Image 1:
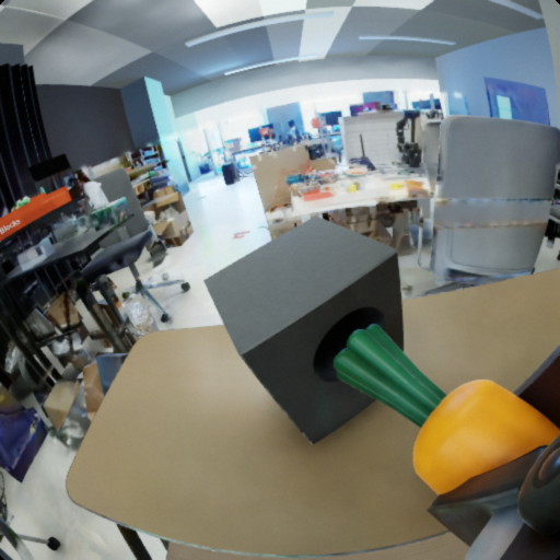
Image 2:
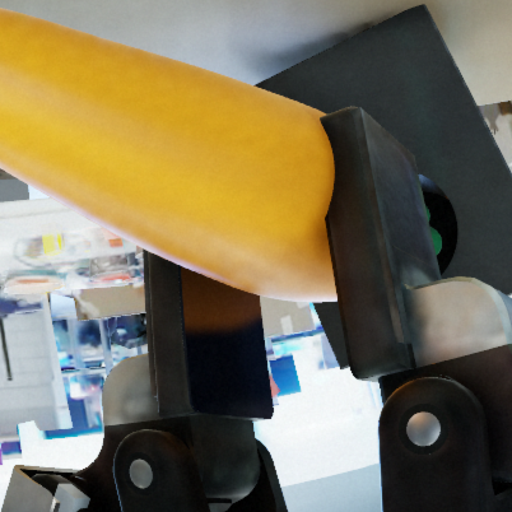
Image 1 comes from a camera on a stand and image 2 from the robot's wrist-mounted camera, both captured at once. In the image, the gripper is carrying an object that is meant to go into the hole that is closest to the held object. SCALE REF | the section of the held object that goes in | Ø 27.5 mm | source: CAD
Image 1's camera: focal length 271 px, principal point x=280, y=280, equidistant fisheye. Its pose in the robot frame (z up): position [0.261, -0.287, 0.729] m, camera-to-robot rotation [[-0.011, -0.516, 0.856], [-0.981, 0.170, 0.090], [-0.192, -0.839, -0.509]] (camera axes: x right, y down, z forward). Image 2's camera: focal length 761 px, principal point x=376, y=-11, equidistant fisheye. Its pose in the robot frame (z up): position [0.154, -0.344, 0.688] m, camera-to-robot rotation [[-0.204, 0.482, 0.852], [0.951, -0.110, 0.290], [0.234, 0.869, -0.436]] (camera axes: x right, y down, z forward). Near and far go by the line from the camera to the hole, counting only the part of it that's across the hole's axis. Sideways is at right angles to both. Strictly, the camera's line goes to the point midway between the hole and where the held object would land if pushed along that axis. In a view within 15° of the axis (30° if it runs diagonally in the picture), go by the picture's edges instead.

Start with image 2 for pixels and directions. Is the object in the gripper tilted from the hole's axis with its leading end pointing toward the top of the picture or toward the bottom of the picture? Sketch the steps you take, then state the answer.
Leading end at x=399, y=242
50 mm back along its center line: x=302, y=208
If it were straight, that would be at x=340, y=217
The difference has a component of 10.6 px toward the top of the picture
At about 6.13 px/mm, that's 10.6 / 6.13 = 1.7 mm
Its back end leans asin(1.7 / 50) = 2° that way, so its leading end points toward the bottom of the picture
=> Down
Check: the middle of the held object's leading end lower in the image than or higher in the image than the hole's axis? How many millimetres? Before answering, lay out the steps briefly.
Leading end at x=399, y=242, hole at x=392, y=232
Gap along the axis ≈ 3.2 mm
Pushed straight in, it lands at x=402, y=243
Its miss has a component of 10.7 px toward the bottom of the picture
Scale that way ≈ 4.35 px/mm
Offset = 10.7 / 4.35 = 2.5 mm
=> Lower, 2.5 mm
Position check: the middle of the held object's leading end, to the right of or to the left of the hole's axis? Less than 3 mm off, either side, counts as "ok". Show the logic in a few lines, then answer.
Leading end at x=399, y=242, hole at x=392, y=232
Gap along the axis ≈ 3.2 mm
Pushed straight in, it lands at x=402, y=243
Its miss has a component of 10.0 px right
Scale that way ≈ 4.37 px/mm
Offset = 10.0 / 4.37 = 2.3 mm
=> ok
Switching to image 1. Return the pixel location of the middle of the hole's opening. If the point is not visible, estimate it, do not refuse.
x=352, y=347
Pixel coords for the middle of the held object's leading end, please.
x=354, y=349
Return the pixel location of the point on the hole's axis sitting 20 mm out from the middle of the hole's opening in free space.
x=393, y=385
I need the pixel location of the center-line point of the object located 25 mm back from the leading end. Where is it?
x=416, y=398
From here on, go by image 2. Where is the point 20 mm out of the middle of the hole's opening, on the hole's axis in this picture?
x=372, y=224
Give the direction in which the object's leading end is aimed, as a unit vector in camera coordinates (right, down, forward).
[0.34, 0.41, 0.85]
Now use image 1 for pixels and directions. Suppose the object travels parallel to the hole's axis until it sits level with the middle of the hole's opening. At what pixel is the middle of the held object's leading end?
x=348, y=343
